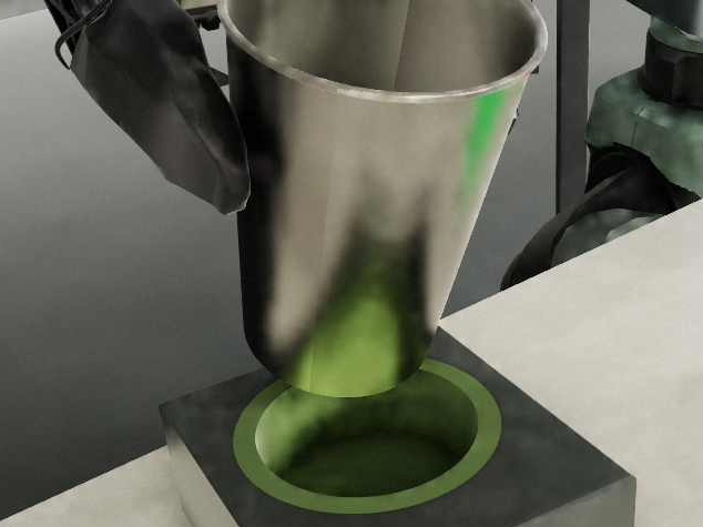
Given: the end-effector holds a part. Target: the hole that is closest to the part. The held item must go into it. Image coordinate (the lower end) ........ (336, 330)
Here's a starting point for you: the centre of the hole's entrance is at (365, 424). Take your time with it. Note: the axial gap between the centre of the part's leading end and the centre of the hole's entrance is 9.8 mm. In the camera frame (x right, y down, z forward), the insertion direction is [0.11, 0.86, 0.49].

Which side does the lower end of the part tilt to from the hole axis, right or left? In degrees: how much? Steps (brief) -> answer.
Lower end at (336, 330)
50 mm back along its center line: (362, 155)
If it were straight, that would be at (313, 130)
The difference has a component of 45.4 px right
At about 4.77 px/mm, that's 45.4 / 4.77 = 9.5 mm
Its upper end leans asin(9.5 / 50) = 11° that way, so its lower end points left
Answer: left, 11°

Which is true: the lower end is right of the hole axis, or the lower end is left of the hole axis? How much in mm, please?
left, 4.2 mm

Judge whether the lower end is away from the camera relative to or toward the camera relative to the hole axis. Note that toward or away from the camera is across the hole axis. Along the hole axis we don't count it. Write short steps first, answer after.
Lower end at (336, 330), hole at (365, 424)
Gap along the axis ≈ 9.8 mm
Pushed straight in, it lands at (340, 365)
Its miss has a component of 61.5 px away from the camera
Scale that way ≈ 2.41 px/mm
Offset = 61.5 / 2.41 = 25.5 mm
Answer: away

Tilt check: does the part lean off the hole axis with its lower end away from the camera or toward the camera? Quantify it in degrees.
away, 14°
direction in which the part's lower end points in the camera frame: [-0.10, 0.73, 0.68]
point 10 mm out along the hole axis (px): (361, 387)
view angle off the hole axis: 54°
